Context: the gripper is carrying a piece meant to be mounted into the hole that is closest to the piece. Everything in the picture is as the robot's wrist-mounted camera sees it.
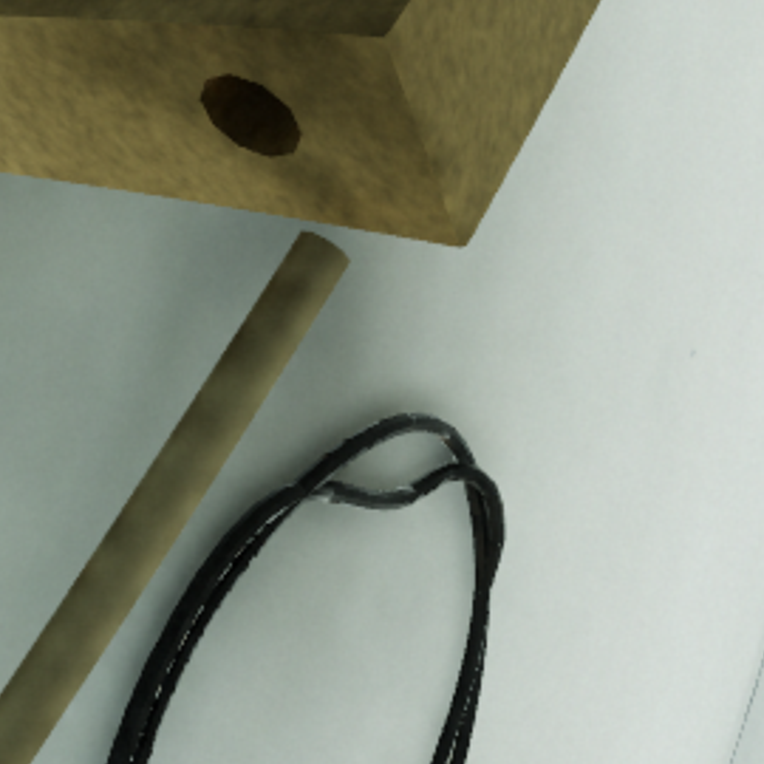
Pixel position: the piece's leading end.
[325, 247]
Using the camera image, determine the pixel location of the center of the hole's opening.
[250, 116]
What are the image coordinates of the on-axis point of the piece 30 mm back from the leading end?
[101, 597]
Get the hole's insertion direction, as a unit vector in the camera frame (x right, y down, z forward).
[0.55, -0.78, 0.30]
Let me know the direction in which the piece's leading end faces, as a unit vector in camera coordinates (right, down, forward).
[0.55, -0.84, 0.04]
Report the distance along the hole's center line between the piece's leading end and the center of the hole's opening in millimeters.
4 mm
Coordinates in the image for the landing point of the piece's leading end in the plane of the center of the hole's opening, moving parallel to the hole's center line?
[346, 213]
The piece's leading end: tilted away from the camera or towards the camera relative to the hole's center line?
towards
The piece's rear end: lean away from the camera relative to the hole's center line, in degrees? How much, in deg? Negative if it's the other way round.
15
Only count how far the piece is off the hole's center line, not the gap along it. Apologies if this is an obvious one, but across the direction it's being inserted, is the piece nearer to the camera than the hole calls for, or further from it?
further
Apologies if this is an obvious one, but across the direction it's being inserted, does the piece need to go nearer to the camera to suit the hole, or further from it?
nearer
